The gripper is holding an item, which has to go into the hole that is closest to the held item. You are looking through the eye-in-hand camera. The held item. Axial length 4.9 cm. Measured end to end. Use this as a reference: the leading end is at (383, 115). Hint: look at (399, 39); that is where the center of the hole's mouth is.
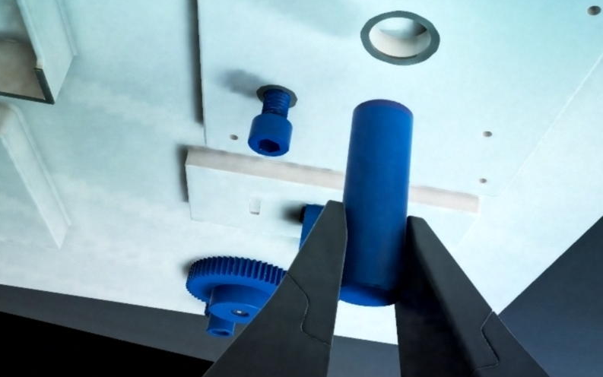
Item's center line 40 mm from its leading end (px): (369, 258)
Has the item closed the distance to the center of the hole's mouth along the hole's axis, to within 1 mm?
No
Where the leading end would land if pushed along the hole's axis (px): (390, 46)
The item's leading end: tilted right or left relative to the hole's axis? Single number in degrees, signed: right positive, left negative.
0
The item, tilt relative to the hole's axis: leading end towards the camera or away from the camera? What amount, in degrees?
Towards, 3°
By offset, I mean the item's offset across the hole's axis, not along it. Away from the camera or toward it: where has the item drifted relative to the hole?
Away from it
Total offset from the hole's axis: 4.1 mm
